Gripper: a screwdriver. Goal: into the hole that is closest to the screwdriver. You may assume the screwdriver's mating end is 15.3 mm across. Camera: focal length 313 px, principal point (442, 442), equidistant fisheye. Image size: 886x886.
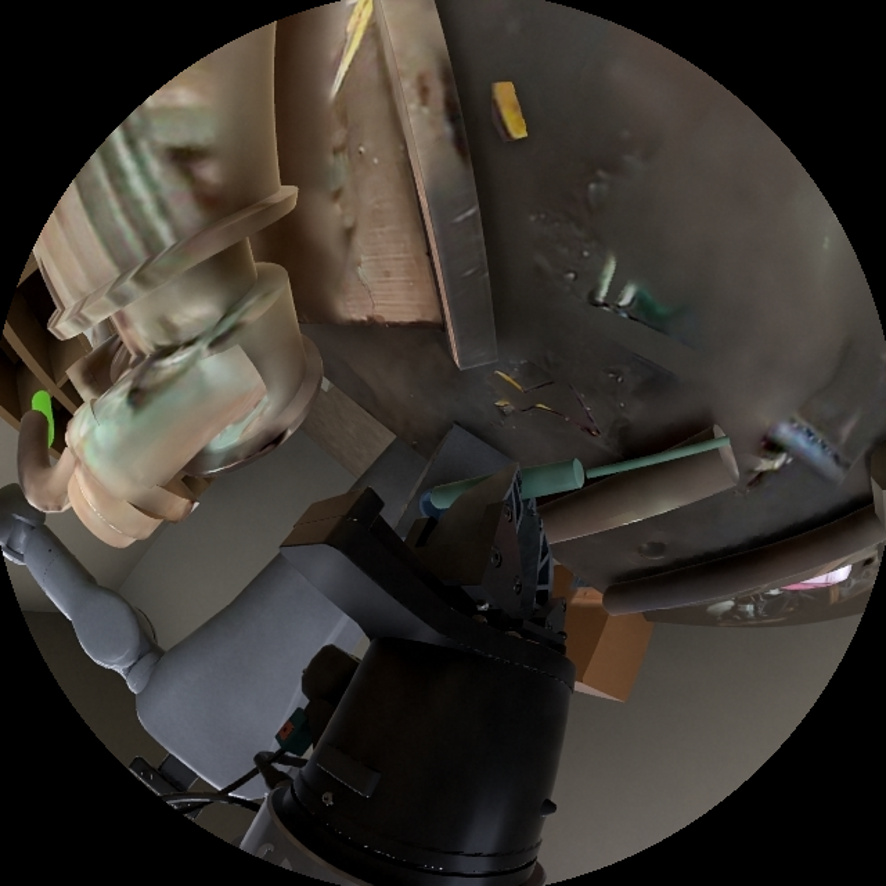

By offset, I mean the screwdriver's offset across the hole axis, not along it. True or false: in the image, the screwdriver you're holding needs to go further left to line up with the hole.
False
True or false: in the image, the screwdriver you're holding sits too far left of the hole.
True
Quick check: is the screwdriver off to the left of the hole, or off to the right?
It's off to the left.
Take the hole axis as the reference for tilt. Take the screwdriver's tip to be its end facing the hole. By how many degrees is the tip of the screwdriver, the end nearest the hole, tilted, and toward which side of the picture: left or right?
30° to the left
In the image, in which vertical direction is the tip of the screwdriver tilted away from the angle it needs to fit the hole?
Up
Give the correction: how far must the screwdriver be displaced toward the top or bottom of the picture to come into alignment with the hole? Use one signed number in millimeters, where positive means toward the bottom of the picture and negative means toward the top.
+2.4 mm
